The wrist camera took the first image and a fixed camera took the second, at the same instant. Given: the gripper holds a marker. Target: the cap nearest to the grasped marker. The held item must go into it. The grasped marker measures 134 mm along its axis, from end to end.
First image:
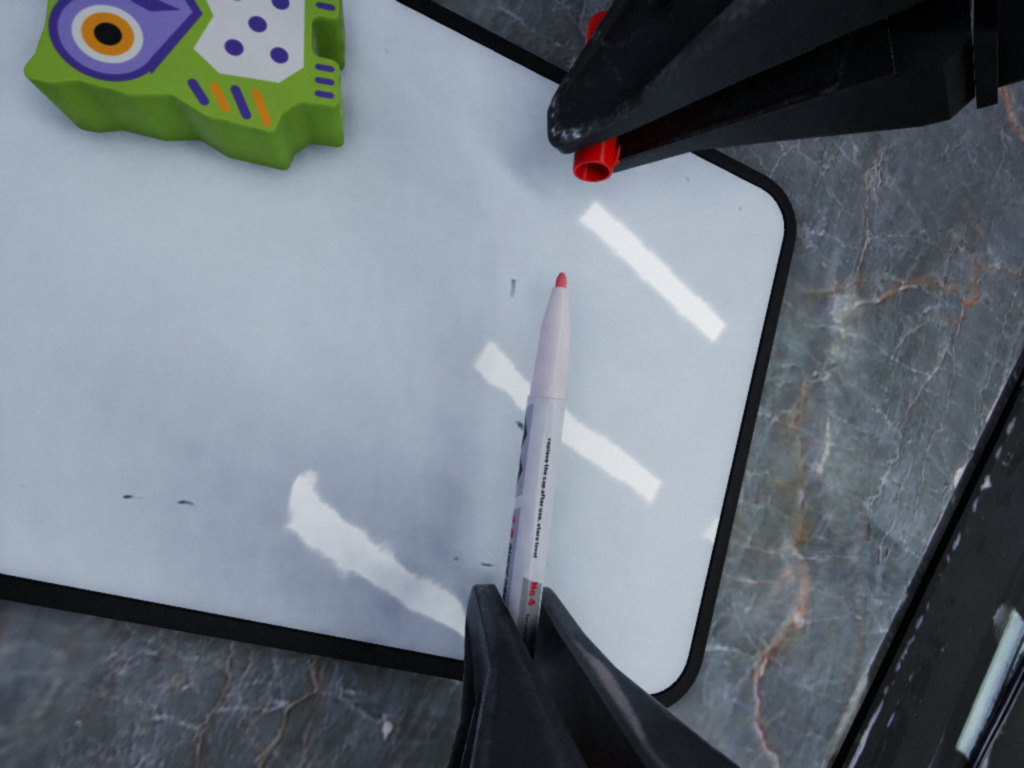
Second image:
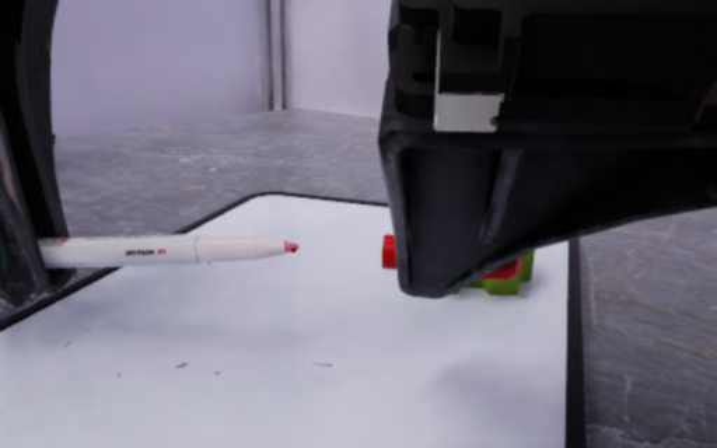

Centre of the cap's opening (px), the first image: (592, 172)
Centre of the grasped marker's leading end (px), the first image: (562, 272)
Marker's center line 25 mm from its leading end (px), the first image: (550, 367)
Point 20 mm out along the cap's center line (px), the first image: (584, 245)
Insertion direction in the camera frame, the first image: [0.12, -0.99, 0.08]
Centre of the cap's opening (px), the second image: (383, 251)
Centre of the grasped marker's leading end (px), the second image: (298, 247)
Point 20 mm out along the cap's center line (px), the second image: (319, 248)
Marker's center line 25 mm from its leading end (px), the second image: (224, 249)
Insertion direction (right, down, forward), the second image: [0.99, 0.04, -0.14]
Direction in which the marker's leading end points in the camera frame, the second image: [0.99, -0.03, -0.15]
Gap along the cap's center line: 27.8 mm
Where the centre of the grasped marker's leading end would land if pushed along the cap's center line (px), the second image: (385, 251)
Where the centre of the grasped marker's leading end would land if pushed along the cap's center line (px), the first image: (573, 171)
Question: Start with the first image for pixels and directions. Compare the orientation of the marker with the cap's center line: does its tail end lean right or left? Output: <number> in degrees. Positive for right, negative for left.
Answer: -1
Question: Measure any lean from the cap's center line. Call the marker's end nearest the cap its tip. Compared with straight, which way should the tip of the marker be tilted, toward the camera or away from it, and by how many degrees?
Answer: Away from the camera, 4°
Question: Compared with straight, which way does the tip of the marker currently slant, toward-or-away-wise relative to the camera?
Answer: Toward the camera
